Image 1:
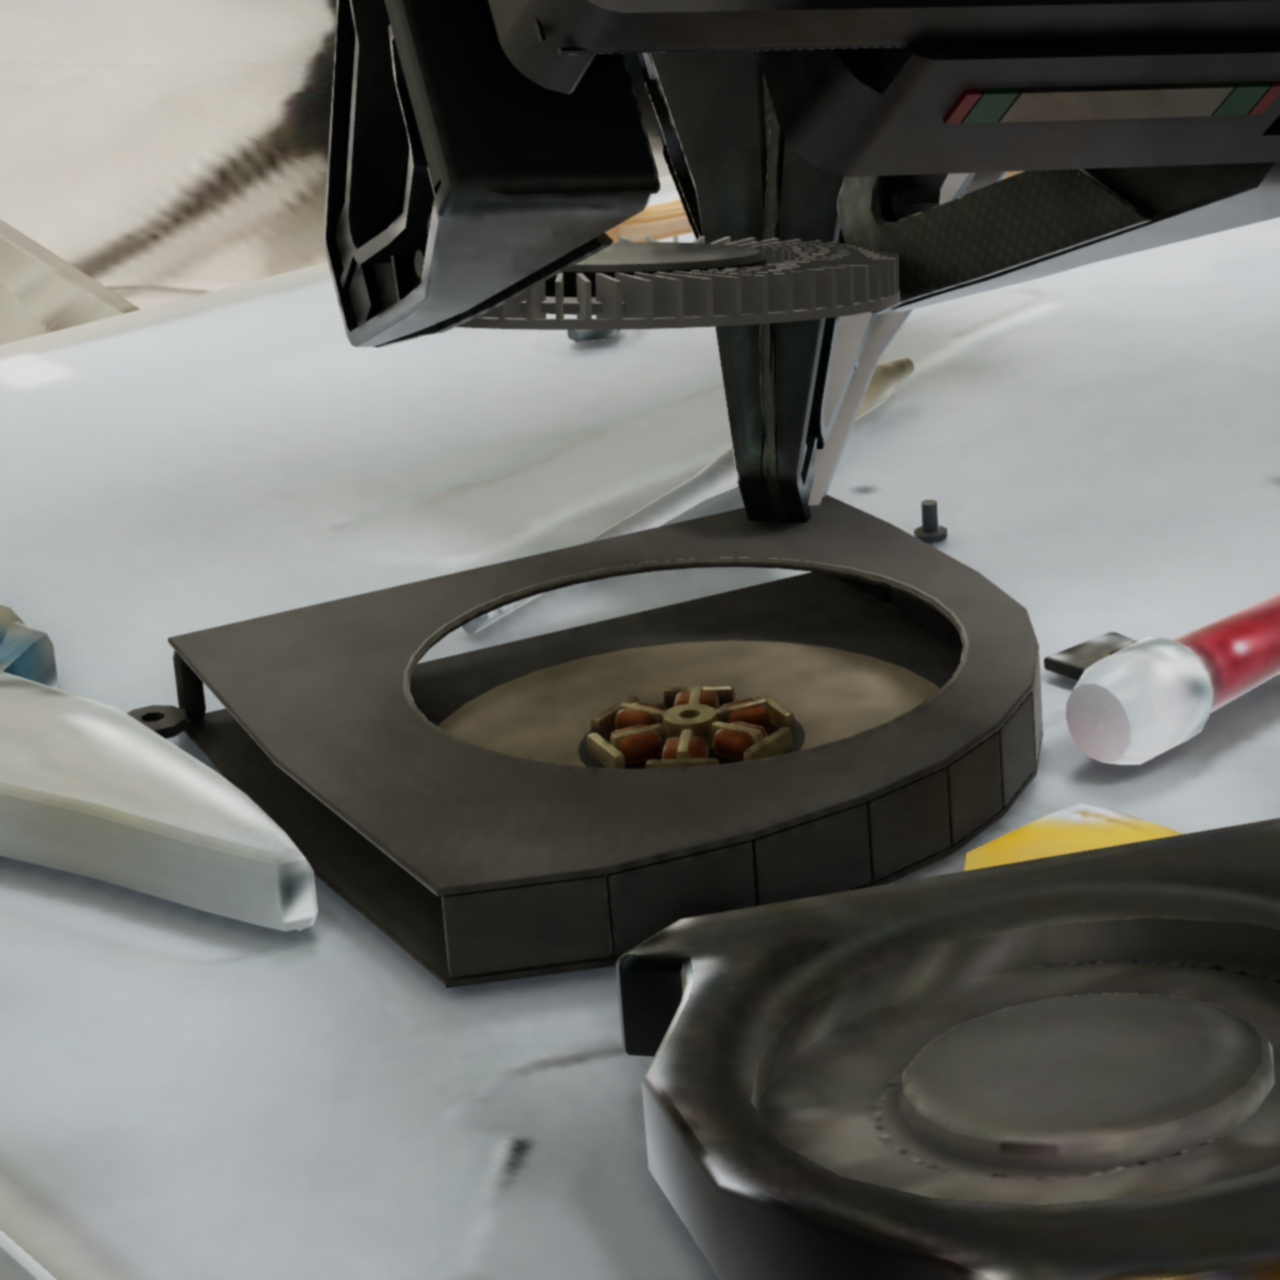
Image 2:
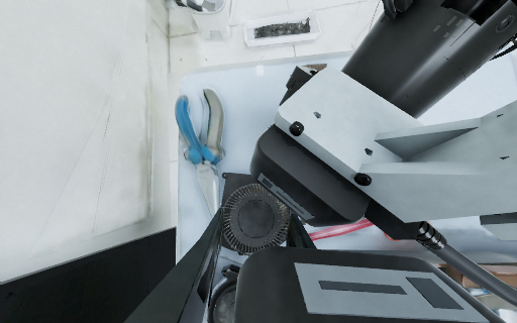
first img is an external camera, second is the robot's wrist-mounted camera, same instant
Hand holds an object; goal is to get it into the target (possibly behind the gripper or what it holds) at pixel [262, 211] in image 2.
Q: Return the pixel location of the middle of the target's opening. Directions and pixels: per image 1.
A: (685, 660)
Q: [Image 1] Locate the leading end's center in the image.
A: (620, 303)
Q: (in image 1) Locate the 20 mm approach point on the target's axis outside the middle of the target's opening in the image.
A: (672, 488)
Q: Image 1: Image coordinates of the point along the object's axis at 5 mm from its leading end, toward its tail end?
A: (620, 255)
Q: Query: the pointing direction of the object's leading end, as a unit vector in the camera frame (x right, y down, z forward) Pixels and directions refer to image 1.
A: [0.01, 0.99, 0.16]
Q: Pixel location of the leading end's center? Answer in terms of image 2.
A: (256, 217)
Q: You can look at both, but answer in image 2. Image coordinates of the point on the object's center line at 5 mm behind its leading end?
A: (256, 218)
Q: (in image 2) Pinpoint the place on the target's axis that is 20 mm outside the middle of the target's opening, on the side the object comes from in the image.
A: (261, 215)
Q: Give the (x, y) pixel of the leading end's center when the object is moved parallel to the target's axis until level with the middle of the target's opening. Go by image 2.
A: (259, 209)
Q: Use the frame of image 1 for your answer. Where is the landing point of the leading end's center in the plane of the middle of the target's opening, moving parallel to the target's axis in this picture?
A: (648, 659)
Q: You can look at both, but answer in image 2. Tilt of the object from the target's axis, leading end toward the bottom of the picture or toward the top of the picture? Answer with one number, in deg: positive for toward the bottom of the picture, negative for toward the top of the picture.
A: 9.3
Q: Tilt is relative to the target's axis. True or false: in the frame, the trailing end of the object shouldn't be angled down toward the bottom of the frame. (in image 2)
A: False
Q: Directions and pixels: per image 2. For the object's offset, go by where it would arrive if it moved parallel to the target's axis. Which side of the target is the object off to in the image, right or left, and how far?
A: Left, 3.0 mm
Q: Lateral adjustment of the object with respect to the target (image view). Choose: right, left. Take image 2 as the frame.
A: Right
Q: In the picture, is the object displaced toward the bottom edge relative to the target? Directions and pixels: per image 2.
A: No
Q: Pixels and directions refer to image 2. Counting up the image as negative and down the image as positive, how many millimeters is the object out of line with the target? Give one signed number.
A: -2.9 mm
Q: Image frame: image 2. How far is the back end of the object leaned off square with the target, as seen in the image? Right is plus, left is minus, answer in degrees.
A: 9.2°
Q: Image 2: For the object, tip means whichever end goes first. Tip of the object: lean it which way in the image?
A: Right
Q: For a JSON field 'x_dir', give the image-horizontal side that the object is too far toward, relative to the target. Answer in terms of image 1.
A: left
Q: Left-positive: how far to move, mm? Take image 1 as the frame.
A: -4.0 mm
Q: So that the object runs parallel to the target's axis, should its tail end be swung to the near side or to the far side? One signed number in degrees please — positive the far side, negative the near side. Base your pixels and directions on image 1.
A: -12.7
